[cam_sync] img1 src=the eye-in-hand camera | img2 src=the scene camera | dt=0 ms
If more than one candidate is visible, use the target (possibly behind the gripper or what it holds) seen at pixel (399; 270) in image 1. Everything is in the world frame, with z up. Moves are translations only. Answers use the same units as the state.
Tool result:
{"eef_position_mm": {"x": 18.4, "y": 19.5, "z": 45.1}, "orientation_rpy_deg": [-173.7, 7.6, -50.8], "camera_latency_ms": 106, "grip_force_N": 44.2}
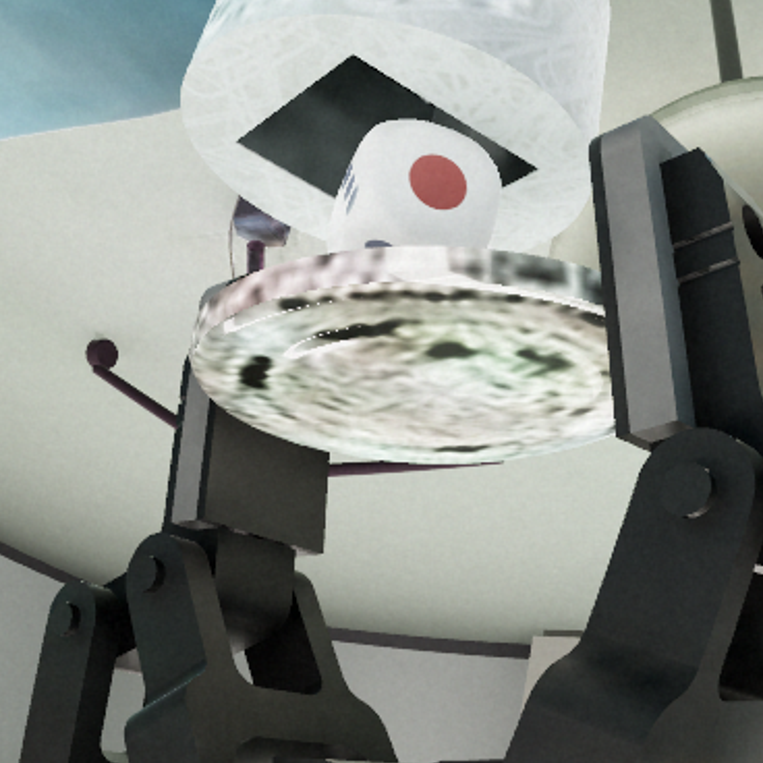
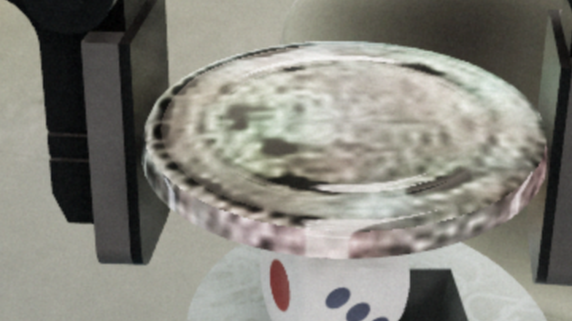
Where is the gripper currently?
{"x": 18.4, "y": 19.5, "z": 45.1}
